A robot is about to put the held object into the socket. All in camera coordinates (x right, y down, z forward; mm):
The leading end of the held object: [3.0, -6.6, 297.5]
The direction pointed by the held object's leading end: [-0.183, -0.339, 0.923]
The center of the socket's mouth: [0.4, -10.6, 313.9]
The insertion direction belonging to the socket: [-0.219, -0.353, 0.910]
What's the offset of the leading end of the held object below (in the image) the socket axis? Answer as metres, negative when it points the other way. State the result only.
-0.0023

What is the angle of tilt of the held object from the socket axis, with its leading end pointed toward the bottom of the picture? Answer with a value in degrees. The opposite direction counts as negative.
1

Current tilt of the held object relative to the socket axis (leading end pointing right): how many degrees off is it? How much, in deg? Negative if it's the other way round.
2

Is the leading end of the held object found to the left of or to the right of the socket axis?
left
